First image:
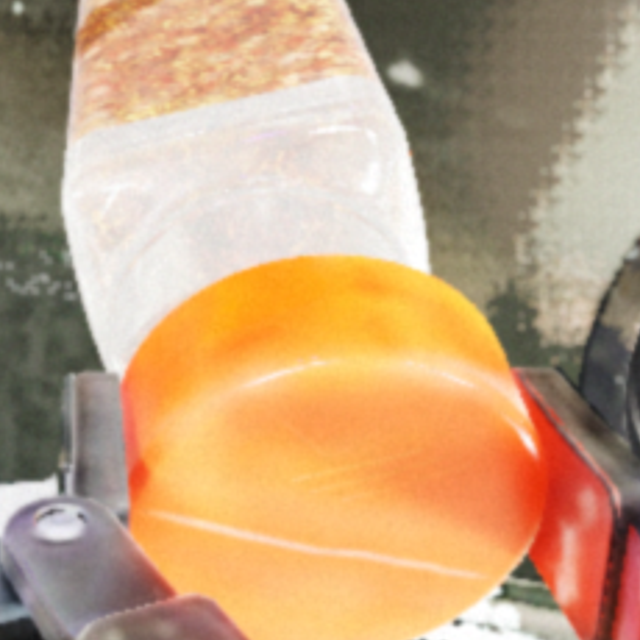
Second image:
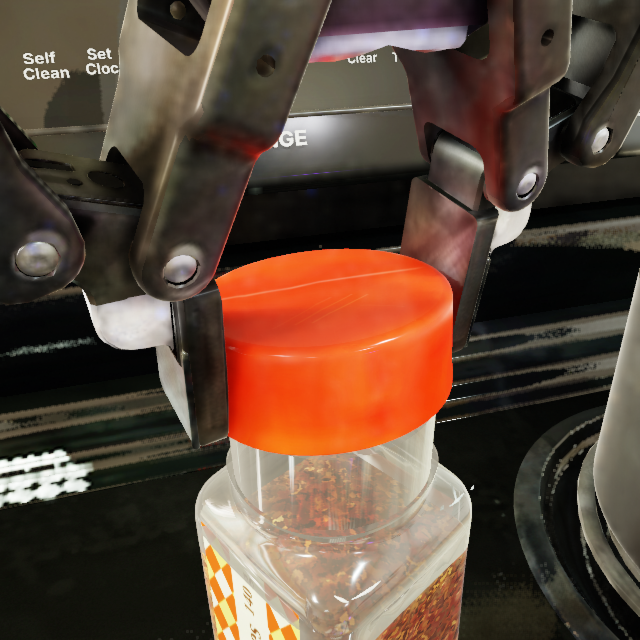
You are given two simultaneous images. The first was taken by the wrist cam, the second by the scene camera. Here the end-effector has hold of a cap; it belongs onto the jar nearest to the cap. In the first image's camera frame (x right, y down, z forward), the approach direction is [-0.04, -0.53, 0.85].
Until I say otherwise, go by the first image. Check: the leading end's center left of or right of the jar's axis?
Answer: Right

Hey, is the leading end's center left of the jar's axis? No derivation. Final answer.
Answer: No

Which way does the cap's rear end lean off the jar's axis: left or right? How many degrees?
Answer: Right, 1°

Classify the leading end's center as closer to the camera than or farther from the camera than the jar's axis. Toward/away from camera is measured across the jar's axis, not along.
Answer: Closer

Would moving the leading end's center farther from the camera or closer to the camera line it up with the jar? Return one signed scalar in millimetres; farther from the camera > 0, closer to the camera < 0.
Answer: 3

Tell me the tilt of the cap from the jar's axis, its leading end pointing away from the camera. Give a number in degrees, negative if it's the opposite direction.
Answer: -4
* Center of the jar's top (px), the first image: x=277, y=410
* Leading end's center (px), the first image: x=309, y=413
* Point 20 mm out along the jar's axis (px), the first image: x=293, y=504
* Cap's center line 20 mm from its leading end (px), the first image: x=333, y=518
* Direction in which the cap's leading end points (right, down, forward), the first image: [-0.07, -0.58, 0.81]
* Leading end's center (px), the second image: x=326, y=379
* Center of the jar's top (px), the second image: x=330, y=388
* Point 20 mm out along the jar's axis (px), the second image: x=328, y=313
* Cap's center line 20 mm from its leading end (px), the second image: x=318, y=298
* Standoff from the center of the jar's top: 6 mm
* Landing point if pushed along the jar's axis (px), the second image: x=326, y=402
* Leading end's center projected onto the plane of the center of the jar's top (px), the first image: x=303, y=386
